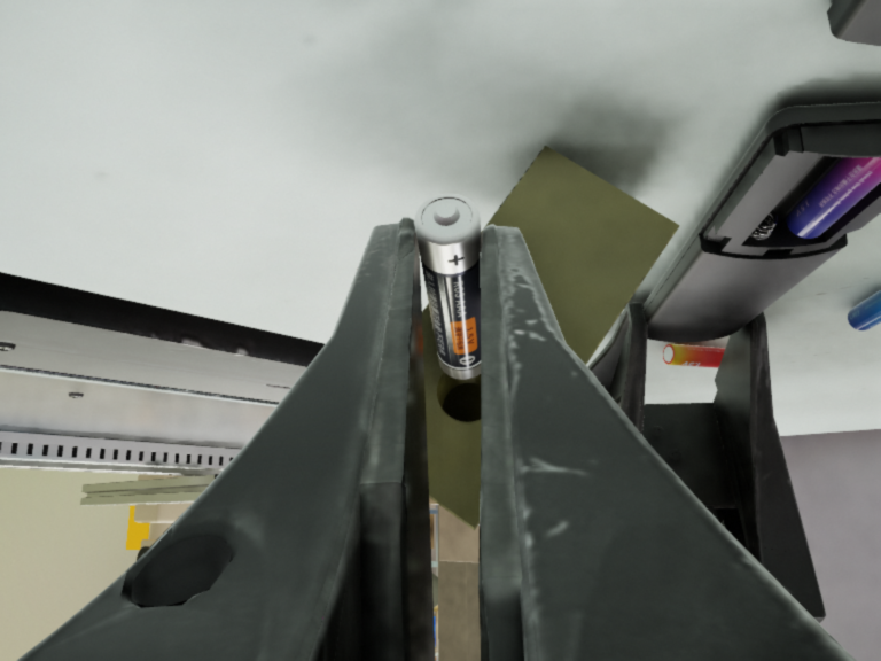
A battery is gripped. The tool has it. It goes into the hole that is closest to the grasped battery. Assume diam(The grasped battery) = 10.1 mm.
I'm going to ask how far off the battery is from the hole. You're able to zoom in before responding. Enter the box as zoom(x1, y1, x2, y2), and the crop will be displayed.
zoom(300, 140, 580, 420)
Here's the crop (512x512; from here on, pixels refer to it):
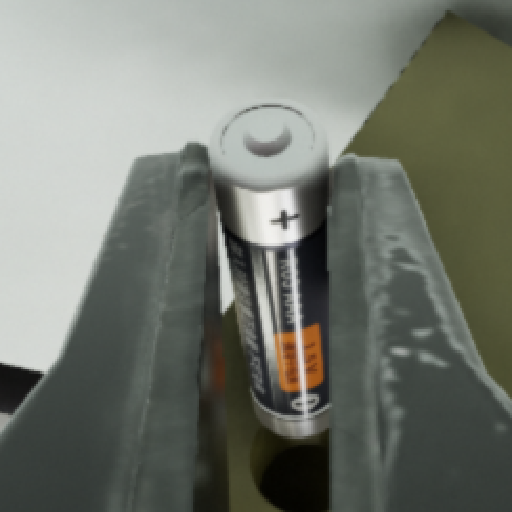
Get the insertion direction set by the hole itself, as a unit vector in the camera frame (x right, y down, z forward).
[0.05, 0.25, 0.97]
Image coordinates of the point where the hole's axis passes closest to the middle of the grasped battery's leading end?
(304, 451)
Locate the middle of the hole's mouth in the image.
(305, 459)
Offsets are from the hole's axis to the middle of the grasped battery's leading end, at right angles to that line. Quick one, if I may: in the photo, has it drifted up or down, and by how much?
Up, 5.6 mm
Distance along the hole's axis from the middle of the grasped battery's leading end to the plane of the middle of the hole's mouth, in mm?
Hard to tell from nearly end-on: probably 0 to 12 mm. A side view would settle it.
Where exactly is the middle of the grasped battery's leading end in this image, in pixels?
(298, 400)
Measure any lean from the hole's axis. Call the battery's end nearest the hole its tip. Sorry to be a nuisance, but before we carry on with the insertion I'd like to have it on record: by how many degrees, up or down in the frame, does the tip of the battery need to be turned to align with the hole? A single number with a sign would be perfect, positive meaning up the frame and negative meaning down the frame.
+18°
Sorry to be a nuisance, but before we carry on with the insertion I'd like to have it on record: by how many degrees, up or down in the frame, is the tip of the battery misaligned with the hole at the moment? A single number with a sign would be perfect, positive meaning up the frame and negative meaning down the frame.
-18°
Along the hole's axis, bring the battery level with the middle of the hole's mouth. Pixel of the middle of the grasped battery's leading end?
(299, 410)
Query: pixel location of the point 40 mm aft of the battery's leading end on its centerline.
(269, 159)
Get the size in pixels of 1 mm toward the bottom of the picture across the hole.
8.7
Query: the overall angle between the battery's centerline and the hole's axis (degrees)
19°
